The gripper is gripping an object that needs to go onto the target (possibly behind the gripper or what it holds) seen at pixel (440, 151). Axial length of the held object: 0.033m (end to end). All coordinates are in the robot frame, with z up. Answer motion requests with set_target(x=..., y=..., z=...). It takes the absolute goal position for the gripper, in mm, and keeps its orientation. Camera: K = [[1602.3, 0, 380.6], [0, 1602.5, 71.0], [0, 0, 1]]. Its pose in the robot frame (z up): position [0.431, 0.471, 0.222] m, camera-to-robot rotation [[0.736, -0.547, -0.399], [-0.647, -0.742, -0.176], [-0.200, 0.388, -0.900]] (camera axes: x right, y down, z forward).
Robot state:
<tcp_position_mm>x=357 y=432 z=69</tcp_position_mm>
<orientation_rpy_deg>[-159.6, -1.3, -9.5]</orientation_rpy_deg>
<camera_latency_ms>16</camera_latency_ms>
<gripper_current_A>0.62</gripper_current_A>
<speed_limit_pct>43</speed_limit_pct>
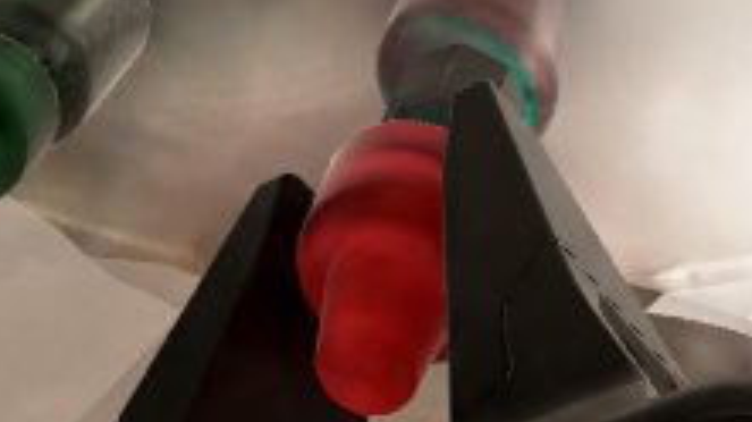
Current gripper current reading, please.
0.62 A

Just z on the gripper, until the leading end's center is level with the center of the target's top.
set_target(x=357, y=432, z=52)

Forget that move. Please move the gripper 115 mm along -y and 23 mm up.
set_target(x=357, y=317, z=92)
